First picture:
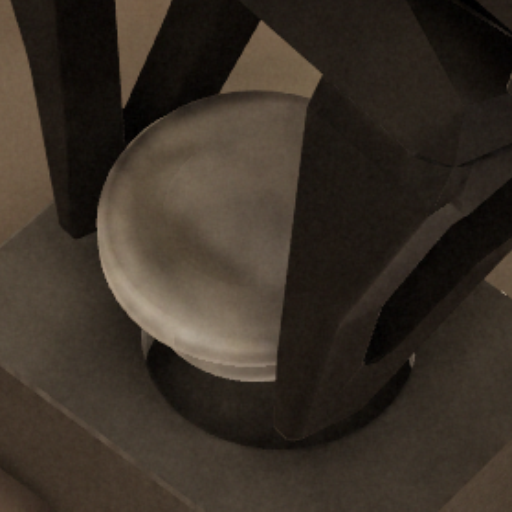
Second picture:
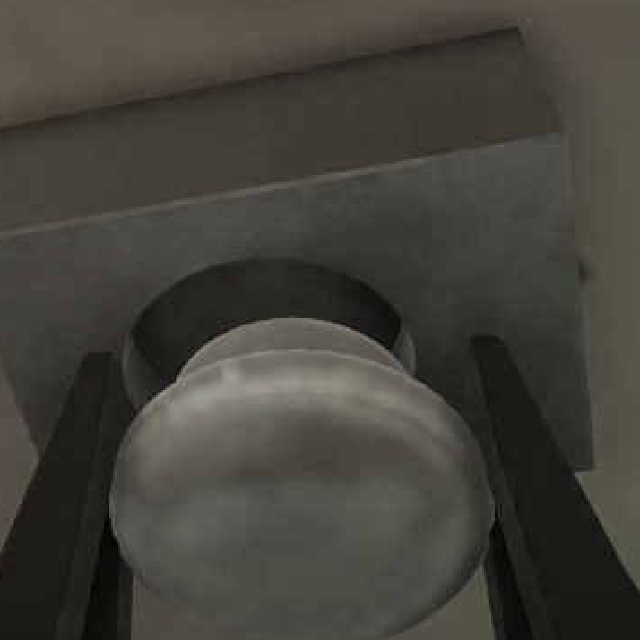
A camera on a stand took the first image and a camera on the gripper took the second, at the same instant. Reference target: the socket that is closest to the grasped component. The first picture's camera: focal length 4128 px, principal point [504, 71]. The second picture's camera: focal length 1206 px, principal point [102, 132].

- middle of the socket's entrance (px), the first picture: [279, 335]
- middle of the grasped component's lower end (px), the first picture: [258, 286]
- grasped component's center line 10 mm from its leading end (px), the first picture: [256, 245]
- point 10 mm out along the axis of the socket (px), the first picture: [280, 292]
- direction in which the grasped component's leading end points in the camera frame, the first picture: [-0.02, 0.59, 0.81]
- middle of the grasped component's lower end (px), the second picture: [292, 417]
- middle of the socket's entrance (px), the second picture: [267, 371]
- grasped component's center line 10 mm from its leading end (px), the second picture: [296, 476]
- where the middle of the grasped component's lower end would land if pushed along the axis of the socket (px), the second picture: [288, 361]
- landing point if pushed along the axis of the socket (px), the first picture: [257, 329]

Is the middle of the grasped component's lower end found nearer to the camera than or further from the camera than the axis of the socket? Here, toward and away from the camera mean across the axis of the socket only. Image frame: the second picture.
nearer

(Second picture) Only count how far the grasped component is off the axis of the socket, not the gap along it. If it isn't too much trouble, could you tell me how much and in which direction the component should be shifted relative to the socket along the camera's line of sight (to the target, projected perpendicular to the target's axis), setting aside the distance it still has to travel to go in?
2 mm away from the camera

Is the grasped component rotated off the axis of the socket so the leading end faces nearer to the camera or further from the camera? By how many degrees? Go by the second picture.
4 degrees further

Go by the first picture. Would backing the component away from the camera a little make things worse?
Yes
